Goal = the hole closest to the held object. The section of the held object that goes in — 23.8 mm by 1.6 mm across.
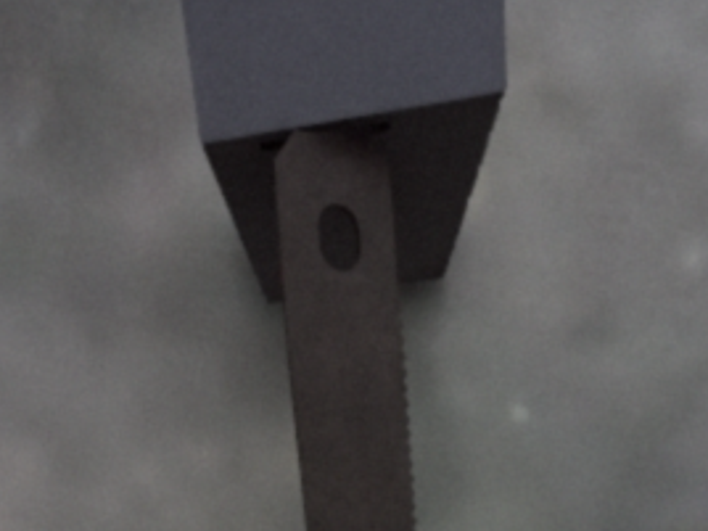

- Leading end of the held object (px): (329, 136)
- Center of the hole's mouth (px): (324, 136)
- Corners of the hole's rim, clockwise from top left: (258, 143), (390, 120), (390, 129), (260, 151)
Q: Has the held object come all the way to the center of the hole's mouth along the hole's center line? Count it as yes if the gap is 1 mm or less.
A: Yes
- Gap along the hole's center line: 0.3 mm
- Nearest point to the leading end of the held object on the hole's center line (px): (324, 138)
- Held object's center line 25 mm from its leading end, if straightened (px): (342, 286)
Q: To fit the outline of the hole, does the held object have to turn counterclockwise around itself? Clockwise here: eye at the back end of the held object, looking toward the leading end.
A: Yes
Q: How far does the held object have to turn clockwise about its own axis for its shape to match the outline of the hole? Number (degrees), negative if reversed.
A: -22
